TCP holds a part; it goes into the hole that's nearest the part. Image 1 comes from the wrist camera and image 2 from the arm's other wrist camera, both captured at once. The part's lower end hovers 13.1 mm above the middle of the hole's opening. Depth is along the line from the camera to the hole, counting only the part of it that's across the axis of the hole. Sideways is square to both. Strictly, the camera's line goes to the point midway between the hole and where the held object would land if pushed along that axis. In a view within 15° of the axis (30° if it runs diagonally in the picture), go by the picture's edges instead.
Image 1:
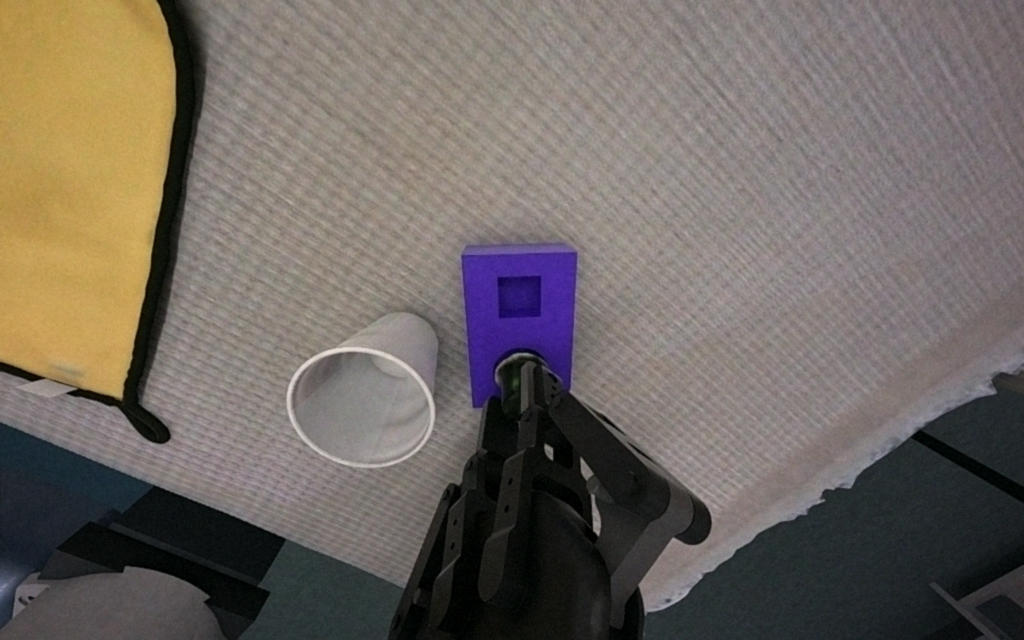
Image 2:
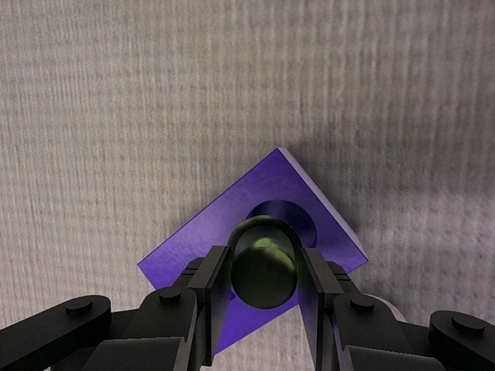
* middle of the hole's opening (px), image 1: (520, 372)
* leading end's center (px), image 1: (522, 374)
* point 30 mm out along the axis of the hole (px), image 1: (524, 399)
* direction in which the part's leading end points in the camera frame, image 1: [0.01, -0.52, 0.85]
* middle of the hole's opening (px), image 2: (278, 236)
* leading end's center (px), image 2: (264, 252)
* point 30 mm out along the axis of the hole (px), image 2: (268, 260)
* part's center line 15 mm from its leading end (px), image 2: (264, 264)
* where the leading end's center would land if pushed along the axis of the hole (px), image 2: (269, 242)
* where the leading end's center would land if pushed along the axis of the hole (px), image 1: (520, 364)

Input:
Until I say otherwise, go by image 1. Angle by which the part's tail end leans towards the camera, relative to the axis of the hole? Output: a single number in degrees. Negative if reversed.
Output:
-10

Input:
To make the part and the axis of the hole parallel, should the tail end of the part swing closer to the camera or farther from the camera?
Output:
closer

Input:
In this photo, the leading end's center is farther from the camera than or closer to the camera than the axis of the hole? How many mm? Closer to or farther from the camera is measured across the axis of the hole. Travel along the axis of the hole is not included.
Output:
6.0 mm closer

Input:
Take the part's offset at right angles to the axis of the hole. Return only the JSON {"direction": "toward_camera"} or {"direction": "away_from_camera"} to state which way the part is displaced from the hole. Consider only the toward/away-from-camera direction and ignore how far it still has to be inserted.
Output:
{"direction": "toward_camera"}

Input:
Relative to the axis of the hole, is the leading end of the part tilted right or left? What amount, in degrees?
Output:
5° right

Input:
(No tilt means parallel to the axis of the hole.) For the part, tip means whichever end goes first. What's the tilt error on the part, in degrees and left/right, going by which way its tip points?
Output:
5° right

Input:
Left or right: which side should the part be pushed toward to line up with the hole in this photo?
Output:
left

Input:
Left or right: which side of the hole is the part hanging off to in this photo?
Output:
right

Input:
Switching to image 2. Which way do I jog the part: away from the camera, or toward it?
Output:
toward

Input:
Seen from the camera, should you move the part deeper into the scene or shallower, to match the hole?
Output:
Shallower
